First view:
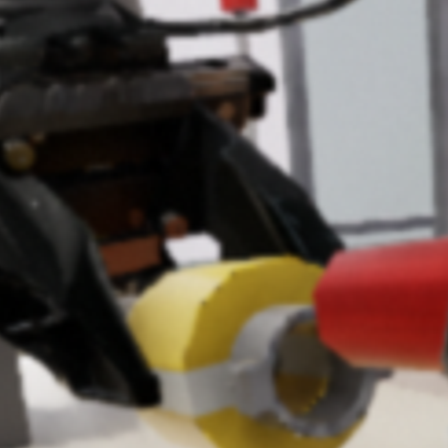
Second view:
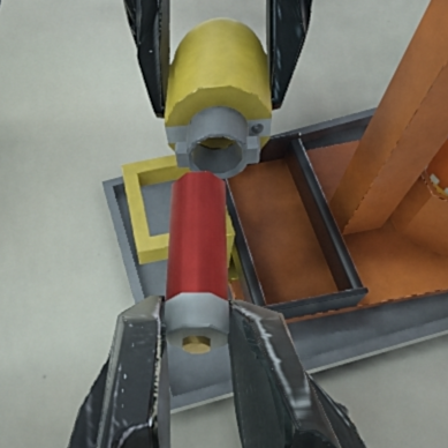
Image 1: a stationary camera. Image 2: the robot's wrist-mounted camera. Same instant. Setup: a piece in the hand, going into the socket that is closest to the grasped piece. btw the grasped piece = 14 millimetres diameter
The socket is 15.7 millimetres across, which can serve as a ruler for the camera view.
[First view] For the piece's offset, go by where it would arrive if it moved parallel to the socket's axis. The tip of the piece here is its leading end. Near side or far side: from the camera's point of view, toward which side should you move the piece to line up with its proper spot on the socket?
Far side

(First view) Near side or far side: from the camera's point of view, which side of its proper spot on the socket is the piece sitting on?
Near side

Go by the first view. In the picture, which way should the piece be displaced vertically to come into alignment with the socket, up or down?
Down

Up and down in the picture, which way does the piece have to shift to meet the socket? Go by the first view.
Down
